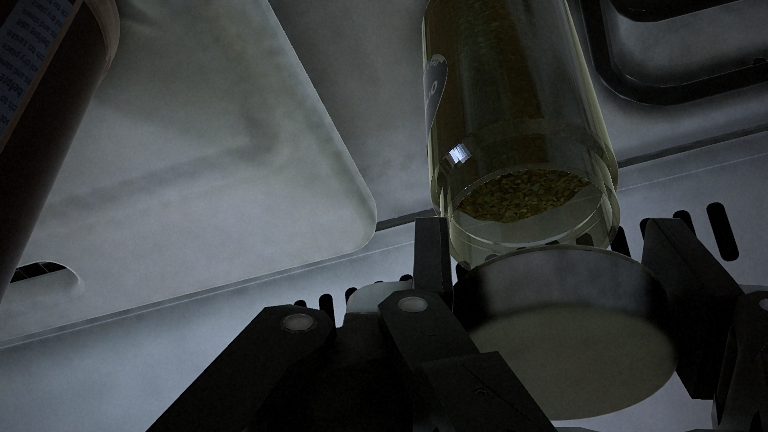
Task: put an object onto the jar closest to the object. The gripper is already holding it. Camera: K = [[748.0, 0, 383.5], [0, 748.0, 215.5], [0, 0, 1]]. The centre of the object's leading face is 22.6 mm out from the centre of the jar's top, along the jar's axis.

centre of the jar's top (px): (530, 229)
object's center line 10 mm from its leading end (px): (557, 354)
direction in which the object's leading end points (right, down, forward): [0.05, -0.75, 0.66]
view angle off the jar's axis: 48°
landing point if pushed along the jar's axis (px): (538, 232)

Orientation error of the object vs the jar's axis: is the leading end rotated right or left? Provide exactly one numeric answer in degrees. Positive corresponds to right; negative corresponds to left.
3

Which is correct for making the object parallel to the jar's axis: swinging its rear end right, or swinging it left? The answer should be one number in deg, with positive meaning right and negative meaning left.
3

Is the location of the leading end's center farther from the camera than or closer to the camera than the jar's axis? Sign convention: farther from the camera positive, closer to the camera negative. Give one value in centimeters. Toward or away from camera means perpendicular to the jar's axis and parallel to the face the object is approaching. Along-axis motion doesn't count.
0.2

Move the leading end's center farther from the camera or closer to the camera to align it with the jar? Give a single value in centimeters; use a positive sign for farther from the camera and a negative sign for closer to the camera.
-0.2

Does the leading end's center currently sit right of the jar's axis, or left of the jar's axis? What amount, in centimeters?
0.2 cm right

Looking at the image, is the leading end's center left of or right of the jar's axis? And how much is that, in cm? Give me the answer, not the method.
0.2 cm right

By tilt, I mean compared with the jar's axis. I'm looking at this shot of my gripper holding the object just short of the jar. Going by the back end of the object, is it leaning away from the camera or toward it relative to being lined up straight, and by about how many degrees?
Away from the camera, 2°

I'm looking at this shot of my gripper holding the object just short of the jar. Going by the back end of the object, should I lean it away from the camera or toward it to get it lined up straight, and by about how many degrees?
Toward the camera, 2°
